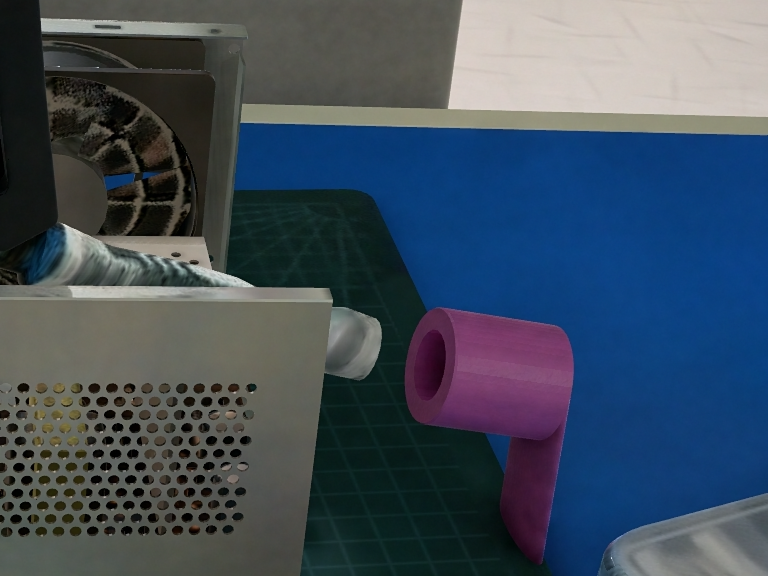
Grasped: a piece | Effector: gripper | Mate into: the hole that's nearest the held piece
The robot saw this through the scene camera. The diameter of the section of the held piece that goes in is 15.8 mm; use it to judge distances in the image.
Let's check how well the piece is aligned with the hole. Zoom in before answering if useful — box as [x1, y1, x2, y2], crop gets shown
[310, 270, 480, 440]
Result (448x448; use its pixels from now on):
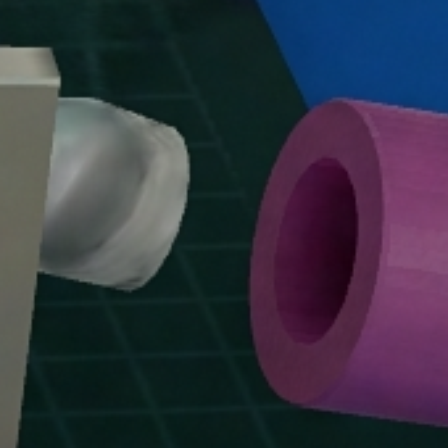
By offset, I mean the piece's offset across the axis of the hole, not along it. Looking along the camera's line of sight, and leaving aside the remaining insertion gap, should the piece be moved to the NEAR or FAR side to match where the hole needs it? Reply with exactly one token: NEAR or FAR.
NEAR
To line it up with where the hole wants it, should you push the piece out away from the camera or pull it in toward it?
Pull in
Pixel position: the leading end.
x=152, y=210
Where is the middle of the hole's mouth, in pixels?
x=315, y=251
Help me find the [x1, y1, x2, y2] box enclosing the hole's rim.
[274, 157, 357, 344]
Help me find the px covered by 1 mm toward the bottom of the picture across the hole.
11.4
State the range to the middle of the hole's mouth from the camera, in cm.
63.6 cm
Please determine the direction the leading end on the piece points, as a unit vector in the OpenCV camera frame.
[0.87, 0.26, 0.42]
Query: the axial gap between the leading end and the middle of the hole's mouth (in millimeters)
14.7
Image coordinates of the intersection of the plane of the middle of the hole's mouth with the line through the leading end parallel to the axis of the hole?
x=303, y=233
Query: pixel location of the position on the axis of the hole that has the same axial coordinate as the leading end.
x=163, y=229
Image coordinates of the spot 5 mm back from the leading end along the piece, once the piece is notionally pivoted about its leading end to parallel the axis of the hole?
x=100, y=202
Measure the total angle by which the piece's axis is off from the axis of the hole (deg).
7
